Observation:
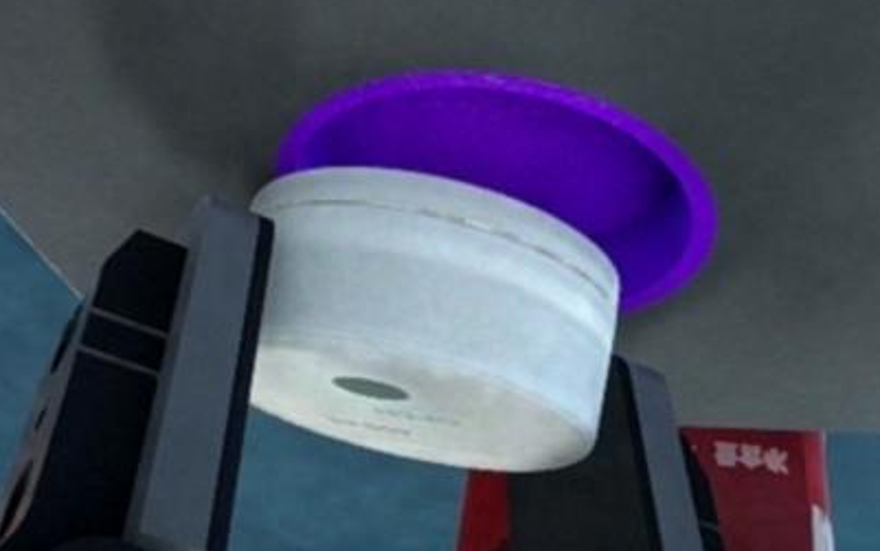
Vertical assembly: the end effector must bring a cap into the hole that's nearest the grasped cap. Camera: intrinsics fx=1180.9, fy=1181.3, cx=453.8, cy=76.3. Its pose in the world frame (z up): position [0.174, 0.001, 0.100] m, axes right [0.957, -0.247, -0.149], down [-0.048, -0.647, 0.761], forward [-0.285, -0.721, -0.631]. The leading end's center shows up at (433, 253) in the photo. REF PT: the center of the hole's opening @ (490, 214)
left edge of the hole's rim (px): (295, 180)
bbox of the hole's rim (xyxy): [295, 86, 692, 313]
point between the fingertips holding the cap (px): (400, 377)
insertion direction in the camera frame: [0.15, -0.76, 0.63]
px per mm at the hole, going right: 9.3
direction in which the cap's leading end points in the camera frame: [0.21, -0.85, 0.49]
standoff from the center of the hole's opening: 3.7 mm
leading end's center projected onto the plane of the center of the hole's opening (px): (438, 224)
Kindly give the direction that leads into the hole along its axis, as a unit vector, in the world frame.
[0.00, 0.00, -1.00]
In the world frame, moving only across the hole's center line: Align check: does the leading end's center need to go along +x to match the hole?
yes
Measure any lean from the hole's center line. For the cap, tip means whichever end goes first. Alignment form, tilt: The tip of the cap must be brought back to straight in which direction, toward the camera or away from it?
The tip must be brought back 10° away from the camera.
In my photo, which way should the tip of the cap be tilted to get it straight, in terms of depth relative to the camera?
Away from the camera
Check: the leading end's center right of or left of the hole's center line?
left
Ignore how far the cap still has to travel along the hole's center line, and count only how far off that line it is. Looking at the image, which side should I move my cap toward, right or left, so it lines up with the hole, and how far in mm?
Right, 5.3 mm
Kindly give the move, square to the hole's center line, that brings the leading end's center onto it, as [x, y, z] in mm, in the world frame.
[6.3, 1.8, 0.0]
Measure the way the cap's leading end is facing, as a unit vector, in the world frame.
[0.10, 0.14, -0.98]
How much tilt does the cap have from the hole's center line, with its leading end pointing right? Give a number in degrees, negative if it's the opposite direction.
3
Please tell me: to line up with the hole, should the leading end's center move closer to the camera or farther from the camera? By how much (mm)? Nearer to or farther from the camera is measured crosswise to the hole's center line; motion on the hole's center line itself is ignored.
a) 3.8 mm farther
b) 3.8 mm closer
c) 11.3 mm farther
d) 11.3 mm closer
b
